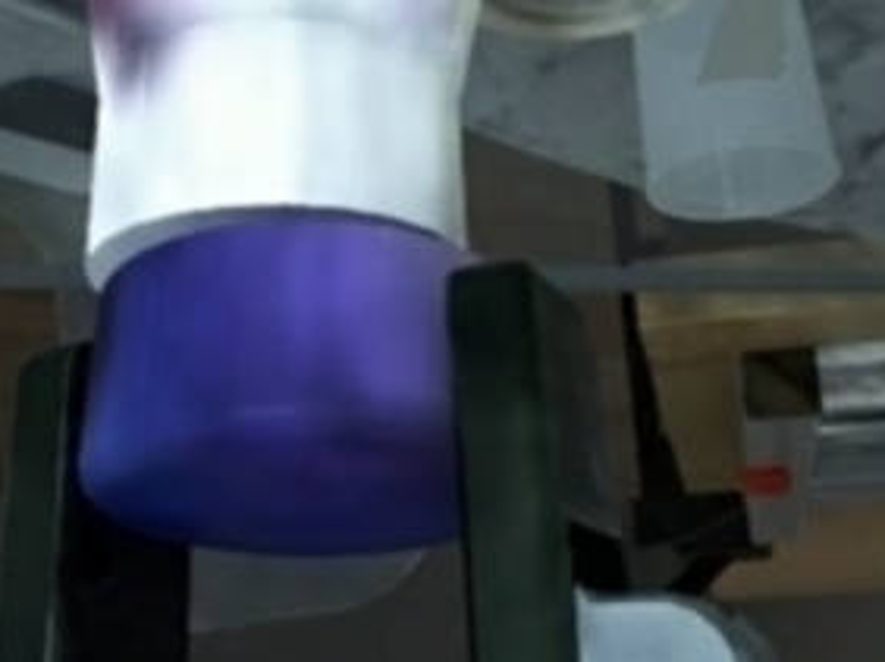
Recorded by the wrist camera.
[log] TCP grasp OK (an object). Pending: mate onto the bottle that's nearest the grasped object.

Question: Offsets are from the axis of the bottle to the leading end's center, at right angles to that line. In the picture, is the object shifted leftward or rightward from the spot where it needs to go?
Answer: It's shifted rightward.
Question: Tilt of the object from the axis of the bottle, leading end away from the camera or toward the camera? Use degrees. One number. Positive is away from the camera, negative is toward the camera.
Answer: 5
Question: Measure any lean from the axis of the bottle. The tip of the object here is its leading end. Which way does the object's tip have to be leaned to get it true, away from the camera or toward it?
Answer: Toward
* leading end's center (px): x=310, y=310
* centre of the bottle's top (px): x=278, y=276
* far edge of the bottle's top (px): x=279, y=333
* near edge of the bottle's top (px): x=276, y=203
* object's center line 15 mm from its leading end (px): x=304, y=468
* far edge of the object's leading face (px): x=307, y=385
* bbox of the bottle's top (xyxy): [85, 205, 466, 333]
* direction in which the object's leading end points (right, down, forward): [0.00, -0.83, 0.56]
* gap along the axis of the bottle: 3.2 mm
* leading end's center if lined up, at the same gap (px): x=278, y=308
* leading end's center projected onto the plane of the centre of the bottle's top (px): x=310, y=278
